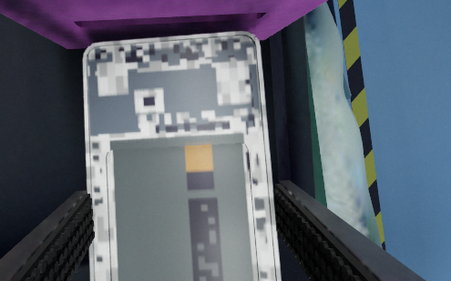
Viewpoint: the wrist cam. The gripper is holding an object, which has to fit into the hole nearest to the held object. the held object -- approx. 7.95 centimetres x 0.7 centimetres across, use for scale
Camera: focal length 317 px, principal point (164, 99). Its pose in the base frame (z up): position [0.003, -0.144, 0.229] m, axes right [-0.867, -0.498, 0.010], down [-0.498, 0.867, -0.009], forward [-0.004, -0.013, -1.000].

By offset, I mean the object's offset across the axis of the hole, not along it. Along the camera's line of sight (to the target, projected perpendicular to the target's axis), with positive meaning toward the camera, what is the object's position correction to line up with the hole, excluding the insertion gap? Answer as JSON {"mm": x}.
{"mm": 3.3}
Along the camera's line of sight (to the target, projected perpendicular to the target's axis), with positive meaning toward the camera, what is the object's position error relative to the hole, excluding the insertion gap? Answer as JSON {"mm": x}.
{"mm": -3.3}
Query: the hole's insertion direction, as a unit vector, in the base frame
[0.54, -0.84, 0.00]
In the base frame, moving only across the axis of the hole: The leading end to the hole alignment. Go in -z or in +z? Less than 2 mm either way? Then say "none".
+z
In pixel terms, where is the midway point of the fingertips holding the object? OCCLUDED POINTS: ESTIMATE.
(182, 203)
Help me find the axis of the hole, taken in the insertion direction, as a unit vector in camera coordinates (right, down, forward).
[-0.05, -1.00, 0.01]
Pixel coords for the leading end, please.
(169, 37)
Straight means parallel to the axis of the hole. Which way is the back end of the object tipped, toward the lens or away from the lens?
Toward the lens
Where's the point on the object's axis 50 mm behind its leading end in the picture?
(175, 148)
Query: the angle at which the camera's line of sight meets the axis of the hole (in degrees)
75.6°
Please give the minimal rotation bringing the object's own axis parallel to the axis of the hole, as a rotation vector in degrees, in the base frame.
[-4, -3, -1]
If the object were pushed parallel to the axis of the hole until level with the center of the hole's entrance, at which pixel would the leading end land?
(168, 22)
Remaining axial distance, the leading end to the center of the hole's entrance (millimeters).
7.2 mm
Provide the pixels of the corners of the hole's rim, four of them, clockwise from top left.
(72, 21), (267, 12), (259, 18), (79, 27)
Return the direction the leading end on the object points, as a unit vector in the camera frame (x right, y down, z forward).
[-0.06, -0.99, 0.09]
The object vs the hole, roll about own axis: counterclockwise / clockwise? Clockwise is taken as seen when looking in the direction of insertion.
Counterclockwise
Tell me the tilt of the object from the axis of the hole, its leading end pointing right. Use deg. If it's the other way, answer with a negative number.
-0.9
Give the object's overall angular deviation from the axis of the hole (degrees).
5.0°
